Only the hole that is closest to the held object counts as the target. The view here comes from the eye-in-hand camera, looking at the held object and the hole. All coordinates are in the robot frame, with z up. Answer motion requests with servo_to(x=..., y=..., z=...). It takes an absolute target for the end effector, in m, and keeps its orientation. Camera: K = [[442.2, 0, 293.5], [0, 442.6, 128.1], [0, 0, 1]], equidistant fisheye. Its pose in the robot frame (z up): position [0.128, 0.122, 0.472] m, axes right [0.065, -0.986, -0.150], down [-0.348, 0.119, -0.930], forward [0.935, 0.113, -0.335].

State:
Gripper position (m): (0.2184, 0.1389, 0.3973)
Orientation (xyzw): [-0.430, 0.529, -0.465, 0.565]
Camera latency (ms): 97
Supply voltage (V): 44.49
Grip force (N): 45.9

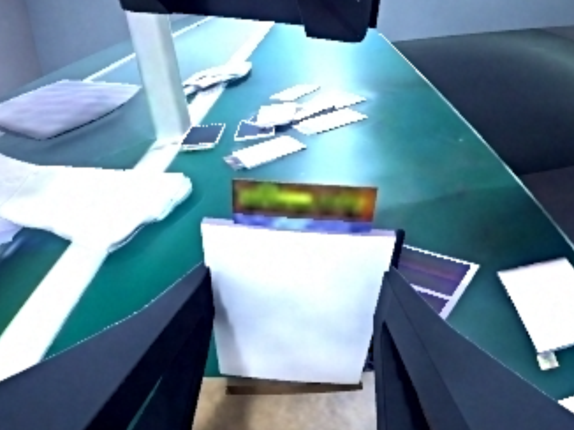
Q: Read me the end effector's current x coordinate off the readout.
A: 0.2184 m
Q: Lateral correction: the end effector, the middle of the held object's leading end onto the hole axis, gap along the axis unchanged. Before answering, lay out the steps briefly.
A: Now at (0.2184, 0.1389, 0.3973)
Move by (-0.0003, -0.0001, 0.0000)
x: 0.2184 - 0.0003 = 0.2181
y: 0.1389 - 0.0001 = 0.1388
z: 0.3973 + 0.0000 = 0.3973
So: servo_to(x=0.2181, y=0.1388, z=0.3973)
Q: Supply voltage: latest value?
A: 44.49 V
